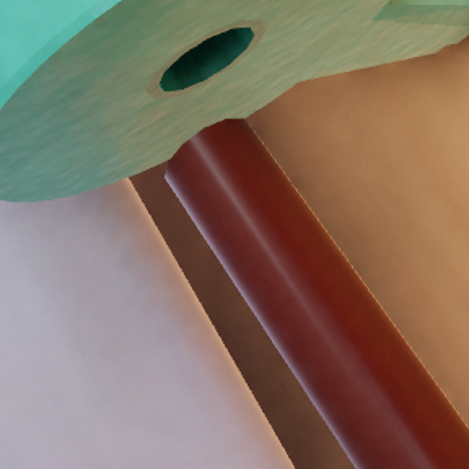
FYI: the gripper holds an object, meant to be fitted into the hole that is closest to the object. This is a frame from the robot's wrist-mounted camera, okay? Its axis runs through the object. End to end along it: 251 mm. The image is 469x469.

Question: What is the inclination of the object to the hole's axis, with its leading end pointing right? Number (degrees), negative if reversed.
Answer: -3
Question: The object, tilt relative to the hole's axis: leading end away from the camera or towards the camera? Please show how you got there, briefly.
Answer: If it were straight, the object would be seen about 75° from end-on
It's seen about 64° from end-on
Its back end leans 75 - 64 = 11° towards the camera, so its leading end points away from the camera
Answer: Away
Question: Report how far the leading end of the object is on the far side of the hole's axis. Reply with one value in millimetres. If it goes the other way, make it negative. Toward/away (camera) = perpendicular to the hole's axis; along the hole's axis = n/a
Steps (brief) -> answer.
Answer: Leading end at (207, 151), hole at (206, 59)
Gap along the axis ≈ 6.0 mm
Pushed straight in, it lands at (162, 76)
Its miss has a component of 8.5 px towards the camera
Scale that way ≈ 4.74 px/mm
Offset = 8.5 / 4.74 = 1.8 mm
Answer: -1.8
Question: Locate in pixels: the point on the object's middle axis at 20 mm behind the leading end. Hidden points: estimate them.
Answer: (386, 409)
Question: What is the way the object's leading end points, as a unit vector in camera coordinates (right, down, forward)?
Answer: [-0.49, -0.70, 0.52]
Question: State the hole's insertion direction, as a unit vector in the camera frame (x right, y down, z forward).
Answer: [-0.48, -0.80, 0.35]
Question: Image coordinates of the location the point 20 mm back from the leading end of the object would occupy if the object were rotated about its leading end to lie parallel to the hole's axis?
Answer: (374, 428)
